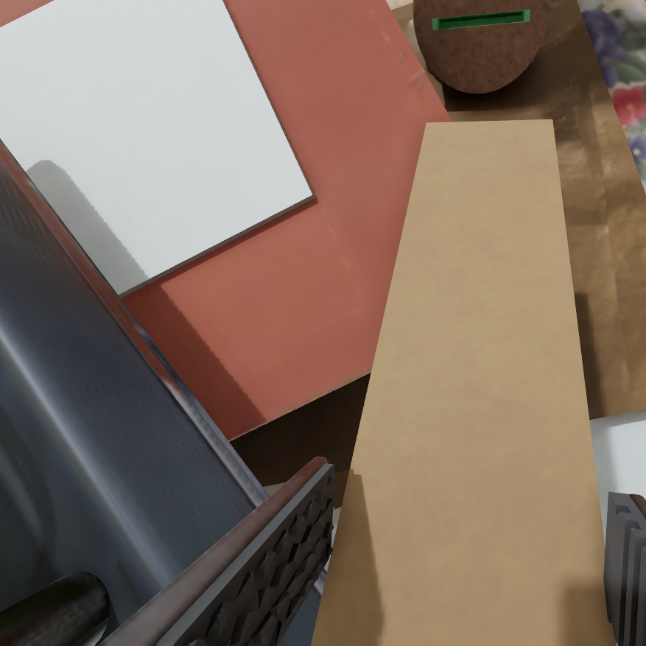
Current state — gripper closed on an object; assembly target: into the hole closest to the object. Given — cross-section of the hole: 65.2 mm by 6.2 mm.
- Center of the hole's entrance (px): (480, 20)
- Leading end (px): (487, 123)
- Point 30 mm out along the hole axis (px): (481, 34)
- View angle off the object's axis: 31 degrees
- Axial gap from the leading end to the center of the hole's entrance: 146.8 mm
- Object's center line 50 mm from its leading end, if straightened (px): (492, 189)
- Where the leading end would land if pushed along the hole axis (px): (481, 20)
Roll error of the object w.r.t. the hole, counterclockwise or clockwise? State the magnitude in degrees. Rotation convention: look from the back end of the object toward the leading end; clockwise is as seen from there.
0 degrees
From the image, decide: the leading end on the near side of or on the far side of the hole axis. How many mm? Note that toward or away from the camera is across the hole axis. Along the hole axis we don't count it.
Far side, 0.4 mm
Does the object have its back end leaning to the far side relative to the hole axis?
Yes
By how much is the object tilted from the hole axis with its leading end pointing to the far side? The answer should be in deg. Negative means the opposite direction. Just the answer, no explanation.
-3
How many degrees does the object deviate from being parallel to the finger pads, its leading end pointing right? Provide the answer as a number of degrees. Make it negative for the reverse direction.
-1
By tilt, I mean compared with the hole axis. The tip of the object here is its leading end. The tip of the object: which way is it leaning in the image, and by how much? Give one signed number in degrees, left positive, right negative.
-4°
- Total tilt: 5 degrees
